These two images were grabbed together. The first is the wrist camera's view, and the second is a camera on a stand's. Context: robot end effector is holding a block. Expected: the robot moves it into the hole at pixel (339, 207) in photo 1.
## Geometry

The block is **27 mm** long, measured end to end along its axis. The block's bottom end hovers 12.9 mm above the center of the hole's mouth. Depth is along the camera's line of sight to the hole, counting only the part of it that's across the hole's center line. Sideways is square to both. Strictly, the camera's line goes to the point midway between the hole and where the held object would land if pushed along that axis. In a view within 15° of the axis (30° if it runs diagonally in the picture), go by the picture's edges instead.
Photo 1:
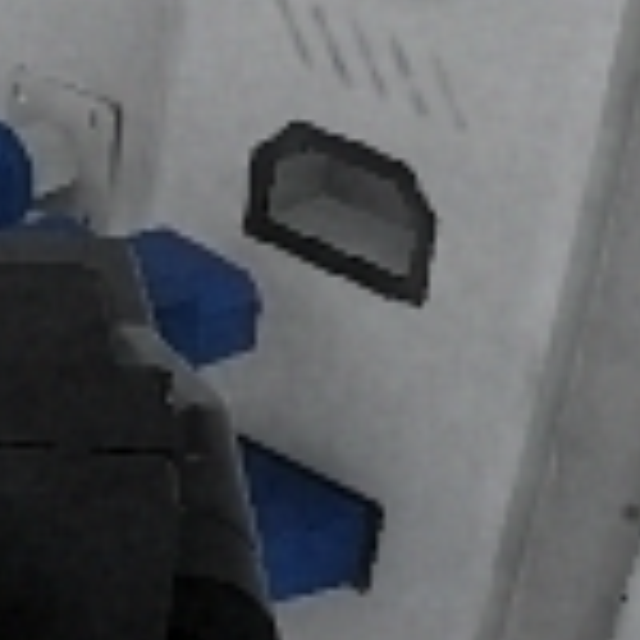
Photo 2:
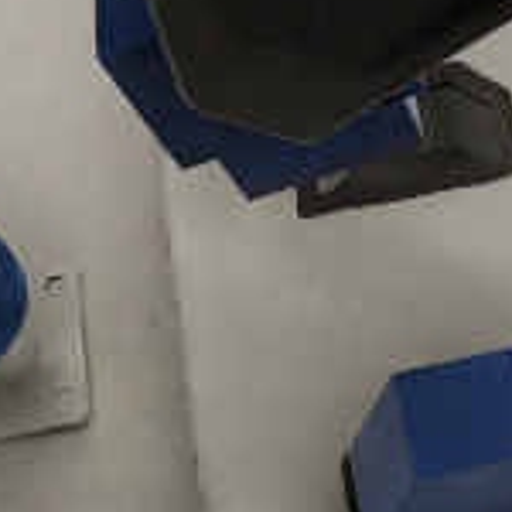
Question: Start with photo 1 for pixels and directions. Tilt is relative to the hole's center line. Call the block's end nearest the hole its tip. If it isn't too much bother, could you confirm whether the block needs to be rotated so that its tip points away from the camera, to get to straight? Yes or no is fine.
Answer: Yes
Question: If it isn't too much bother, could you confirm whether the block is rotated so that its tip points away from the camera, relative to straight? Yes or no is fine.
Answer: No
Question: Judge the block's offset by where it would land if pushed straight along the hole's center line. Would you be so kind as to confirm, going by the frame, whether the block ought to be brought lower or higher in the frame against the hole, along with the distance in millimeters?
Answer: Higher, 1 mm
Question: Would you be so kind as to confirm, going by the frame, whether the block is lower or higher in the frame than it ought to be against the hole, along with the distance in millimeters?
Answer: Lower, 1 mm
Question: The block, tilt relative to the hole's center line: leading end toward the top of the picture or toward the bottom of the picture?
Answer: down
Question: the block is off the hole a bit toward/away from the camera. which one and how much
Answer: away, 10 mm
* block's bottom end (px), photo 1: (202, 283)
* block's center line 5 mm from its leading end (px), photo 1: (165, 294)
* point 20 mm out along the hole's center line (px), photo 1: (222, 259)
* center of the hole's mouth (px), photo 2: (403, 132)
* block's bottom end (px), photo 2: (329, 135)
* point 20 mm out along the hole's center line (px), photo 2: (385, 5)
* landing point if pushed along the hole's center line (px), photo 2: (347, 210)
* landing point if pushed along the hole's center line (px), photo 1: (277, 249)
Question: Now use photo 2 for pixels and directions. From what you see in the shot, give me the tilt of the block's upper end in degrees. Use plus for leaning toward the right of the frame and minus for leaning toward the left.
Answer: -10°
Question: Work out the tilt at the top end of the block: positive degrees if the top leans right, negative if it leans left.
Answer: -10°
